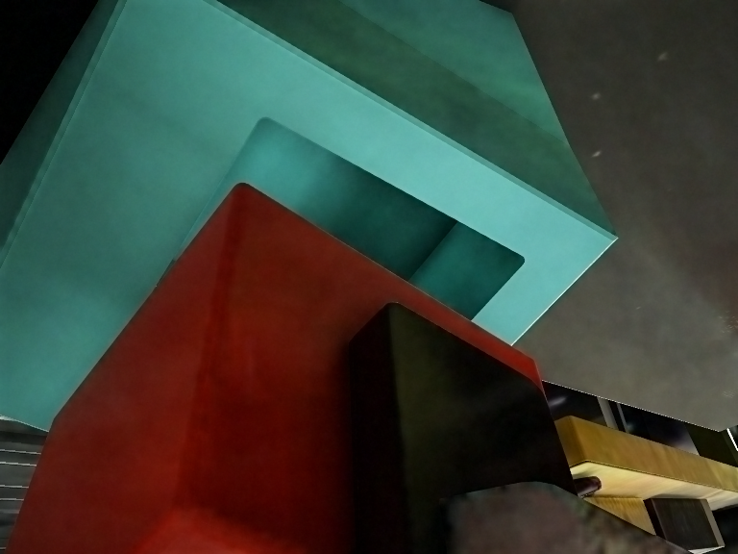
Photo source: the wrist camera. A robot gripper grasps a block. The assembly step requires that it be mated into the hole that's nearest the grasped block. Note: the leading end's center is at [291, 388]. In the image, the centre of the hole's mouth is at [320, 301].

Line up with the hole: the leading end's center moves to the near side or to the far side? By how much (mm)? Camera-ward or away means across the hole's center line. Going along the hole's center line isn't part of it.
4.7 mm to the far side
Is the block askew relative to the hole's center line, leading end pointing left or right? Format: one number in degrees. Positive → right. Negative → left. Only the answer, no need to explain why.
1
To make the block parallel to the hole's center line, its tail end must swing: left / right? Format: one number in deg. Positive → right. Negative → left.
1
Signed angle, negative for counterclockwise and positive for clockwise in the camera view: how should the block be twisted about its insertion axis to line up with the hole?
-5°
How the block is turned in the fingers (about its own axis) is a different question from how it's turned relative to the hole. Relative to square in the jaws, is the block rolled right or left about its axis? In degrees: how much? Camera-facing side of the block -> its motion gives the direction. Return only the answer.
0°
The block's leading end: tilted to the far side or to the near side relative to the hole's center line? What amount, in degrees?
0°
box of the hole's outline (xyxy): [121, 113, 528, 438]
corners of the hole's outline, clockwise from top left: [262, 113], [528, 259], [362, 438], [121, 341]
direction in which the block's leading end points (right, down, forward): [-0.04, -0.60, 0.80]
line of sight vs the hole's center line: 39°
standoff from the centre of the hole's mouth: 24.2 mm
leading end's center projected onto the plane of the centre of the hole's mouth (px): [295, 277]
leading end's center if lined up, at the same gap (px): [321, 412]
